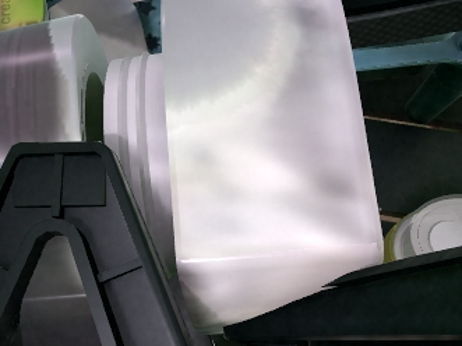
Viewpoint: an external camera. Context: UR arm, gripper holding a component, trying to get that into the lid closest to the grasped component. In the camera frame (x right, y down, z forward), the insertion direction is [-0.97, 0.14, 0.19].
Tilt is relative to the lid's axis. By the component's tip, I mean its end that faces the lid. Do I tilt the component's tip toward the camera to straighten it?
Yes.

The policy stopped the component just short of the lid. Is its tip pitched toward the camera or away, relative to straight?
Its tip is pitched away from the camera.

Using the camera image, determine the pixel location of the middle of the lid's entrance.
(112, 186)

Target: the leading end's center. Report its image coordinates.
(126, 167)

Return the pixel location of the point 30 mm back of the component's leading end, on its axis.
(318, 149)

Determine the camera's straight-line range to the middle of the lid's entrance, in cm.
11.0 cm

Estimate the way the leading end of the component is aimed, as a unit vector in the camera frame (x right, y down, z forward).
[-0.97, 0.10, 0.23]

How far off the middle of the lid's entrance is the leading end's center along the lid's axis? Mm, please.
2.6 mm

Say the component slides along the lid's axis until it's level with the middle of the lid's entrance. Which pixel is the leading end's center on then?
(111, 169)
